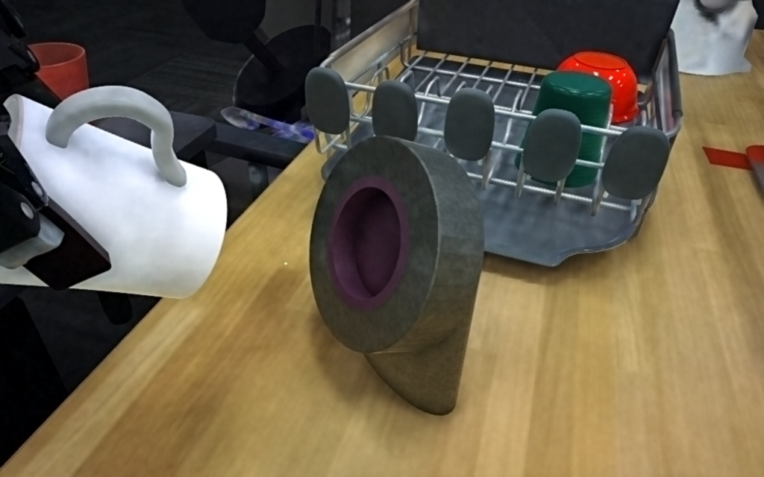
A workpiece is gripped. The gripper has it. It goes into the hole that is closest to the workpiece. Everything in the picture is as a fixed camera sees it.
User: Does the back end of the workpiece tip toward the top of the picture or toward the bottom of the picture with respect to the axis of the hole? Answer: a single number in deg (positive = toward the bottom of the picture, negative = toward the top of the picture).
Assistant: -7
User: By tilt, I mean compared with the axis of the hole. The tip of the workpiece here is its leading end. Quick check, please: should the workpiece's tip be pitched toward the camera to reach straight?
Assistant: Yes
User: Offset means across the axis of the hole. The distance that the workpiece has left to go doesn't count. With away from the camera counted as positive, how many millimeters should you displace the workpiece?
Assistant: -8.0 mm
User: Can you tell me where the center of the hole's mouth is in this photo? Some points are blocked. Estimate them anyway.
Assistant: (364, 242)
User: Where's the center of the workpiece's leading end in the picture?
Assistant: (192, 233)
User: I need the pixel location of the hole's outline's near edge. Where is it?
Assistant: (400, 246)
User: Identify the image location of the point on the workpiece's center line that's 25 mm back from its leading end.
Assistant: (140, 222)
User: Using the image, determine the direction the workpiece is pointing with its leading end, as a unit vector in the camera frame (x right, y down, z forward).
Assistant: [0.69, 0.20, 0.70]
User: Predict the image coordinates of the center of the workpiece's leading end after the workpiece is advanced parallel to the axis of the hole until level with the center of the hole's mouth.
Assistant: (355, 249)
